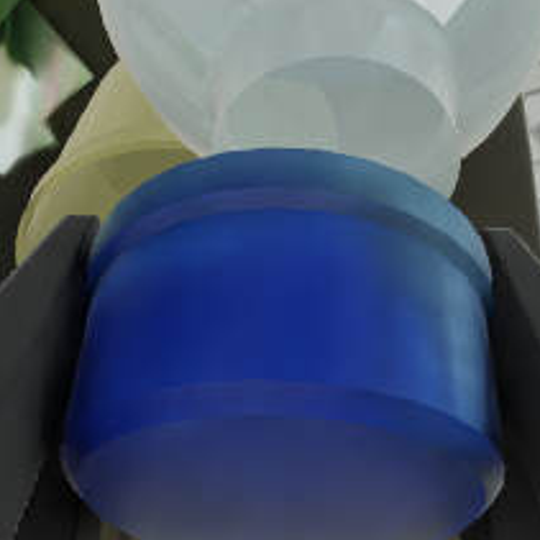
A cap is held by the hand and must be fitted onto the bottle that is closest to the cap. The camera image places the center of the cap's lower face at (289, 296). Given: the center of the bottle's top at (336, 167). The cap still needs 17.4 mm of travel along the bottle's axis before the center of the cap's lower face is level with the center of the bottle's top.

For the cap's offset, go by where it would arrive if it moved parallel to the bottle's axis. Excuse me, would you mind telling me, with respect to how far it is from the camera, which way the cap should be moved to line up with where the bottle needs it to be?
Nearer the camera
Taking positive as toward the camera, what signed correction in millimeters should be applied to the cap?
+1 mm
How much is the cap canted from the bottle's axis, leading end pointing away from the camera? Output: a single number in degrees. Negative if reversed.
-8
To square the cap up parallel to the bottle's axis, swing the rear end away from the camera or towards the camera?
Towards
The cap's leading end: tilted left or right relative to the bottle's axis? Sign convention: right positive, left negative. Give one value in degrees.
1
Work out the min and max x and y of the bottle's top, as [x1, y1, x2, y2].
[210, 57, 460, 258]
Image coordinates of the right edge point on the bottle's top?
(461, 169)
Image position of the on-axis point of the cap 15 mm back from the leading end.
(283, 450)
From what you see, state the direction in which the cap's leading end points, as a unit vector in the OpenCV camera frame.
[-0.01, -0.75, 0.66]
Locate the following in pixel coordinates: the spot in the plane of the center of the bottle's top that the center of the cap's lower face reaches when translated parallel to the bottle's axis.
(294, 178)
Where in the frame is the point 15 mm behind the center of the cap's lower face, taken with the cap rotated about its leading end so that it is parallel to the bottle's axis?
(284, 436)
